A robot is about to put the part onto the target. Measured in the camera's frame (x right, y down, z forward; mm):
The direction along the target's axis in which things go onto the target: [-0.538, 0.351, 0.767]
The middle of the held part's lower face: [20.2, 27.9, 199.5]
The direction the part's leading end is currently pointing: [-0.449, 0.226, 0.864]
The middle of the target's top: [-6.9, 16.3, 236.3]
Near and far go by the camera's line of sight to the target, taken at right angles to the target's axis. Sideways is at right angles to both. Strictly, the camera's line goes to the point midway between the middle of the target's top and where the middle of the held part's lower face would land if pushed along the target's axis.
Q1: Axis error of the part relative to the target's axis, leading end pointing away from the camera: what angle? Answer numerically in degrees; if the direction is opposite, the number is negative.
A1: 9
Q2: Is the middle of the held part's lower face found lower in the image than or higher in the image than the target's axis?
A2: lower
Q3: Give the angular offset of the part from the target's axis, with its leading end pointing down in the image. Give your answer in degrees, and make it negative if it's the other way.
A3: -5
